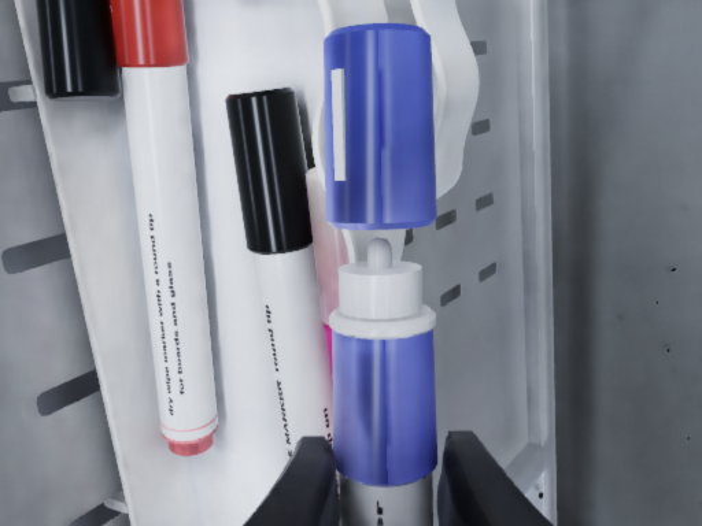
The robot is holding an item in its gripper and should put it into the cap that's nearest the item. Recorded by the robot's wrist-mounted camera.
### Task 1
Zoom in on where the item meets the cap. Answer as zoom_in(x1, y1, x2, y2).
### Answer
zoom_in(190, 156, 560, 526)
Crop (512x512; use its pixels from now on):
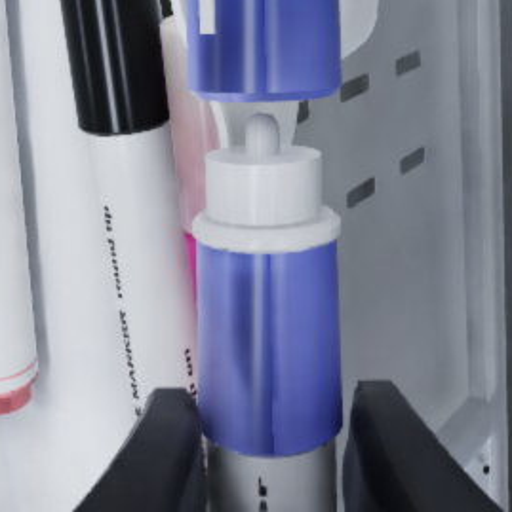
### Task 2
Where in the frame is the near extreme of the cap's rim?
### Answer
[265, 101]
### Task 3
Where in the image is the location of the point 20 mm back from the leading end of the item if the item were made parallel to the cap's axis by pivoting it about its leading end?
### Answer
[265, 281]
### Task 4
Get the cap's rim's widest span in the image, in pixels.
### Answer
129
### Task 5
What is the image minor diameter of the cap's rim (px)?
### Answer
11
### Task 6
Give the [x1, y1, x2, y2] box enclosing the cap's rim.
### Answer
[200, 90, 329, 101]
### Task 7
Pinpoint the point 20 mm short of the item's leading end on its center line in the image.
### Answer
[265, 279]
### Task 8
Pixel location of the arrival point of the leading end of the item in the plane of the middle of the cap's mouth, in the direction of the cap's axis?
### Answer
[261, 95]
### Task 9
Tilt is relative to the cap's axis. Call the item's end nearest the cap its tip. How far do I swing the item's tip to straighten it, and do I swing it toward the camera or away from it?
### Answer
2°, away from the camera
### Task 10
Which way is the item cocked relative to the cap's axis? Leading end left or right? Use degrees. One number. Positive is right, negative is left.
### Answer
0
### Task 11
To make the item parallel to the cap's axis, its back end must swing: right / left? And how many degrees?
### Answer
0°
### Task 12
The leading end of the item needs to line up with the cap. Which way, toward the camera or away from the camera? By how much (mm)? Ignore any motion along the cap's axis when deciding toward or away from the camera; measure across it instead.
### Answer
Can't tell exactly from this view: somewhere between 9.0 mm toward and 2.0 mm away. I'd look again from closer, or from another side.
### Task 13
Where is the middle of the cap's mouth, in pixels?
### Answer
[265, 95]
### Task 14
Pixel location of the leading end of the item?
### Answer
[261, 112]
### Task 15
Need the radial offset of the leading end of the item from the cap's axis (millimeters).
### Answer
0.9
